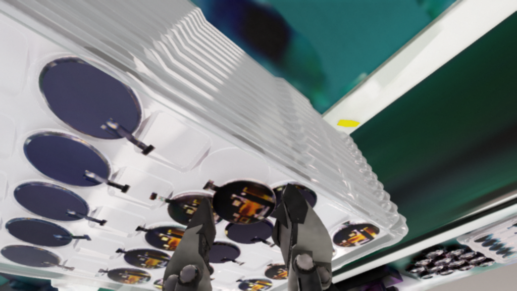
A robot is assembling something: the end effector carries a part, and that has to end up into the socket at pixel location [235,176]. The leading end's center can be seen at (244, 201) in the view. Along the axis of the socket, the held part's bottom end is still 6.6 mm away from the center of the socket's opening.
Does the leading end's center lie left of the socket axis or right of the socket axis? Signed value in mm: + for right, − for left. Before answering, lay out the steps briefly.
Leading end at (244, 201), socket at (235, 176)
Gap along the axis ≈ 6.6 mm
Pushed straight in, it lands at (244, 193)
Its miss has a component of 9.5 px right
Scale that way ≈ 1.4 px/mm
Offset = 9.5 / 1.4 = 6.8 mm
=> 6.8
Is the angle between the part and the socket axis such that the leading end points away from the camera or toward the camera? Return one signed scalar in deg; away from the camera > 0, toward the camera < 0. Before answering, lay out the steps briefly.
Leading end at (244, 201)
10 mm back along its center line: (243, 212)
If it were straight, that would be at (244, 213)
The difference has a component of 0.8 px toward the camera
At about 0.85 px/mm, that's 0.8 / 0.85 = 0.9 mm
Its tail end leans asin(0.9 / 10) = 5° that way, so its leading end points away from the camera
=> 5
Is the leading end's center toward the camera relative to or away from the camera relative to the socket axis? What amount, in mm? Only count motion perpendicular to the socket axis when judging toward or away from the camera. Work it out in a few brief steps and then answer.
Leading end at (244, 201), socket at (235, 176)
Gap along the axis ≈ 6.6 mm
Pushed straight in, it lands at (244, 193)
Its miss has a component of 17.3 px away from the camera
Scale that way ≈ 0.92 px/mm
Offset = 17.3 / 0.92 = 18.8 mm
=> Away, 18.8 mm
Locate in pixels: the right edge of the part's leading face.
(275, 201)
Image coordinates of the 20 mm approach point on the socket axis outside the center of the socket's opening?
(234, 200)
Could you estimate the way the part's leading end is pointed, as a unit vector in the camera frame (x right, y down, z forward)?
[-0.04, -0.55, 0.84]
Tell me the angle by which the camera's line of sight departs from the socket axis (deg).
47°
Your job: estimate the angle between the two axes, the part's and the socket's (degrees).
6°
